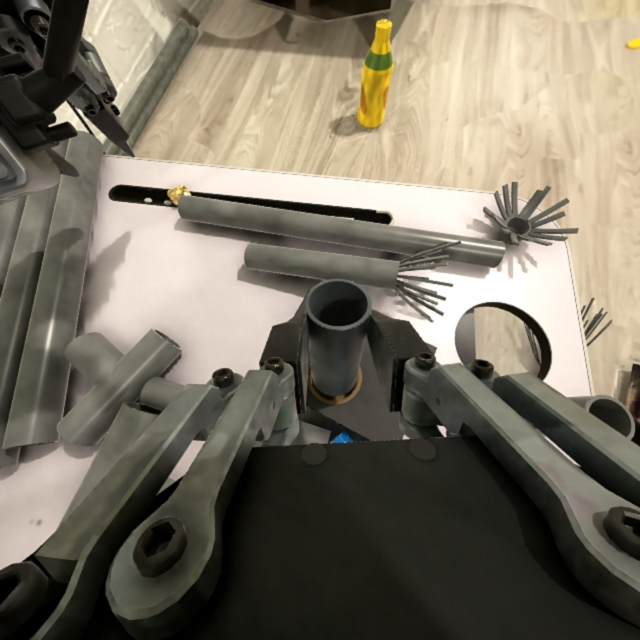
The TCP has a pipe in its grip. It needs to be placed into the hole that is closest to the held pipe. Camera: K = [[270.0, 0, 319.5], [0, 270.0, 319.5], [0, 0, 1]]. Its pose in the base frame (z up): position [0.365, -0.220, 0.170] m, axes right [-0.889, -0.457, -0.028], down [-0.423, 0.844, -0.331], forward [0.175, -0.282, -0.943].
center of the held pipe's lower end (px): (334, 374)
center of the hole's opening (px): (334, 375)
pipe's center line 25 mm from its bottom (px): (335, 355)
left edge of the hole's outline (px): (310, 375)
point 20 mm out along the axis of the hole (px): (335, 371)
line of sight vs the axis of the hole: 7.8°
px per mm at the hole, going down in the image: 1.5
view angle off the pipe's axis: 24.9°
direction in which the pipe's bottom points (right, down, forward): [0.02, 0.59, 0.81]
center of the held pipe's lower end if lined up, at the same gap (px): (334, 374)
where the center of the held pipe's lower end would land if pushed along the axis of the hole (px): (334, 376)
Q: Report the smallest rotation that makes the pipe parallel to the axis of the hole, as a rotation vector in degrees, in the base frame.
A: [-15, -8, 0]
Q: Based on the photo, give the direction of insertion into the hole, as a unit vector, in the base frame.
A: [0.00, 0.00, -1.00]
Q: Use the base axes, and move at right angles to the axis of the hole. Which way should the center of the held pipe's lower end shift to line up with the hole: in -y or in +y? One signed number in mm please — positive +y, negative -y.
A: 0
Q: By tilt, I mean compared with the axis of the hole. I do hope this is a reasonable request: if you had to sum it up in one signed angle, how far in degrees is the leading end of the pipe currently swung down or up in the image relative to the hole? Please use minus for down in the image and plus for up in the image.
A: -17.0°
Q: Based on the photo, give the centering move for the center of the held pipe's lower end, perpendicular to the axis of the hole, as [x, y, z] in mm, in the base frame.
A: [0.0, -0.3, 0.0]
